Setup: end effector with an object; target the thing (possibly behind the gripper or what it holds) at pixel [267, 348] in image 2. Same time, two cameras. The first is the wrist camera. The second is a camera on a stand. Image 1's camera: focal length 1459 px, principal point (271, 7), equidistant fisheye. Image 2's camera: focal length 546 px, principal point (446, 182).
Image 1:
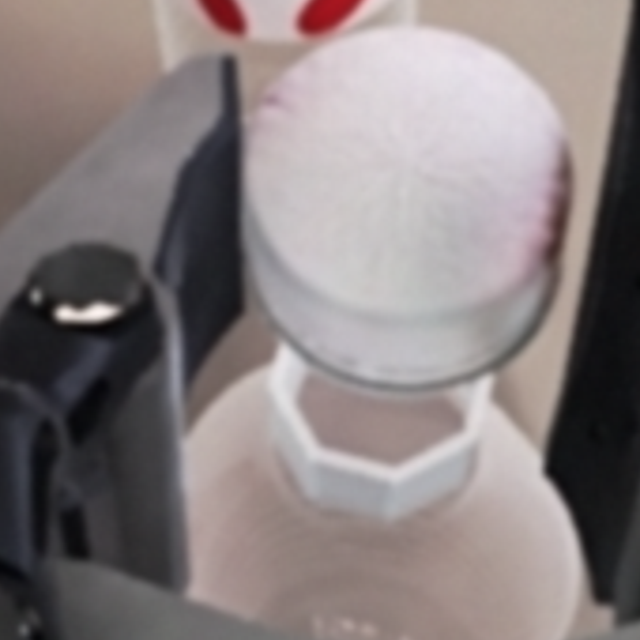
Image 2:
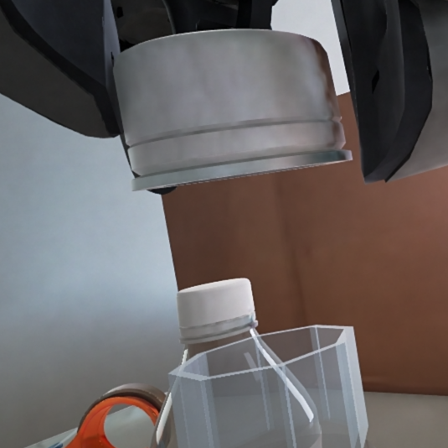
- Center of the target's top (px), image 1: (383, 373)
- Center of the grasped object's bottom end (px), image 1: (404, 245)
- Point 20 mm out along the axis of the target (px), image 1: (391, 300)
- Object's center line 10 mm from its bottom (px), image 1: (409, 205)
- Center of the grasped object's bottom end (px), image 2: (249, 174)
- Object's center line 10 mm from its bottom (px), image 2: (238, 113)
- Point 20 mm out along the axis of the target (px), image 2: (248, 220)
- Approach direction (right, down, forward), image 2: [0.16, 0.99, -0.04]
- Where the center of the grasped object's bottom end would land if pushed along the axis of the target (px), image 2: (273, 343)
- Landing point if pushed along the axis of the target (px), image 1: (391, 352)

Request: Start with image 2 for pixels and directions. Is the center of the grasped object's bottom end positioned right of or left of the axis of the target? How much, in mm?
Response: 1.1 mm right

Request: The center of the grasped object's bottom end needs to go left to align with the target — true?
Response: Yes

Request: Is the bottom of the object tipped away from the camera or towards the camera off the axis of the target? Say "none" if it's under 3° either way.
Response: Away

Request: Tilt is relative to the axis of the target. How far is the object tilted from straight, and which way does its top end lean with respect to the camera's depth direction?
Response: 5 degrees, top end toward the camera

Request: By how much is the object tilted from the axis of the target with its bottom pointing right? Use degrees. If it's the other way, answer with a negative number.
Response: 1

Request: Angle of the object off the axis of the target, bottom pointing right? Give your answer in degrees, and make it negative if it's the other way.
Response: 1

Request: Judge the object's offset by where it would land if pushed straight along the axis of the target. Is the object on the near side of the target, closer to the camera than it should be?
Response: No

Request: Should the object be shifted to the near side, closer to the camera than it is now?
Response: Yes

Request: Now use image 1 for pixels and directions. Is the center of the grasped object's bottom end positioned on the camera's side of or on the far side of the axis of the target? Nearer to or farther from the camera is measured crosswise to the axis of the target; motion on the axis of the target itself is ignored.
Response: Far side

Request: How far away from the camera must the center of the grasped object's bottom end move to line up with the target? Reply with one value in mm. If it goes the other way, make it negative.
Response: -3.0

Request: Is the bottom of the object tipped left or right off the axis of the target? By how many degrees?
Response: 0°

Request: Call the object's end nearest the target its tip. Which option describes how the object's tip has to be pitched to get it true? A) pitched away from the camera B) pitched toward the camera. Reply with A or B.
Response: B

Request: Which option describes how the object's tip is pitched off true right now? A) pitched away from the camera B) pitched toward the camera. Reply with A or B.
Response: A
